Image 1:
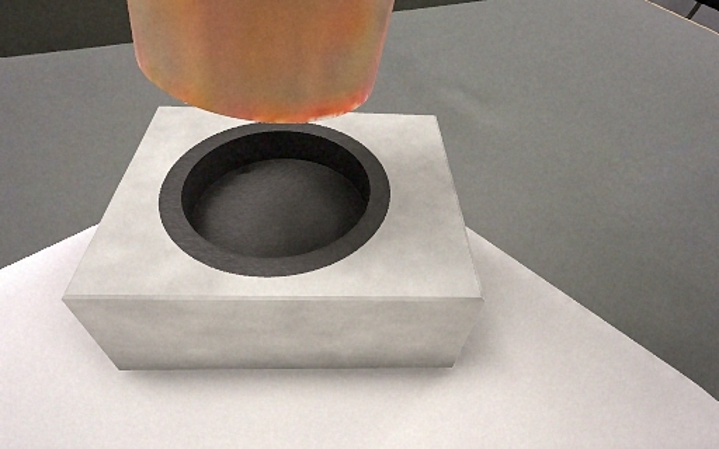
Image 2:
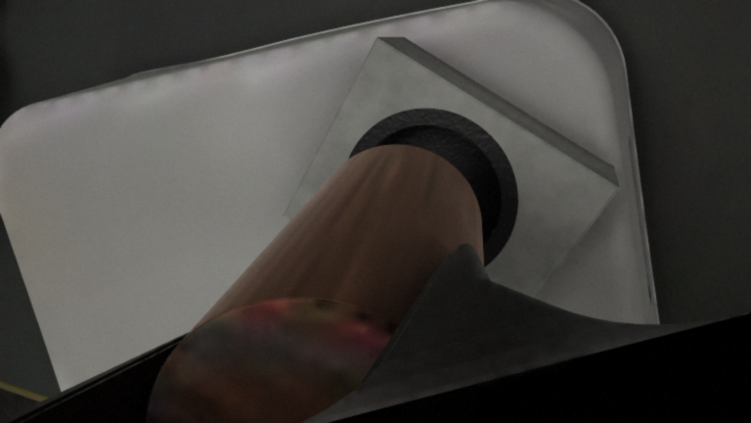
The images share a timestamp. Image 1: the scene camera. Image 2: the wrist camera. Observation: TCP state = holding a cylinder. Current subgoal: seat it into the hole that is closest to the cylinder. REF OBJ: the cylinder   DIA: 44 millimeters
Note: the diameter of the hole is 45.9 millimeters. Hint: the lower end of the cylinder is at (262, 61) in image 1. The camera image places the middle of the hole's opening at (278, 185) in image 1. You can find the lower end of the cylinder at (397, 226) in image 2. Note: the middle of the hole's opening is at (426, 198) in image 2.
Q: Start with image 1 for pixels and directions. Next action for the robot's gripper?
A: Tilt the cylinder's tail end 9° to the left, pivoting on its leading end. Then guide it straight in.
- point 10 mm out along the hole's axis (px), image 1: (275, 153)
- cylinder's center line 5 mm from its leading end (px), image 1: (263, 36)
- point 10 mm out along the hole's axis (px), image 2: (419, 206)
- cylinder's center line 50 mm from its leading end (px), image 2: (369, 306)
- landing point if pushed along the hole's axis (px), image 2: (424, 197)
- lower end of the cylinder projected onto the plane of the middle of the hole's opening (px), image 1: (276, 185)
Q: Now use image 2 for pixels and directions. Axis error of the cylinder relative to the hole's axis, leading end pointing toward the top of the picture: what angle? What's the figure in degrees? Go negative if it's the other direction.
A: 1
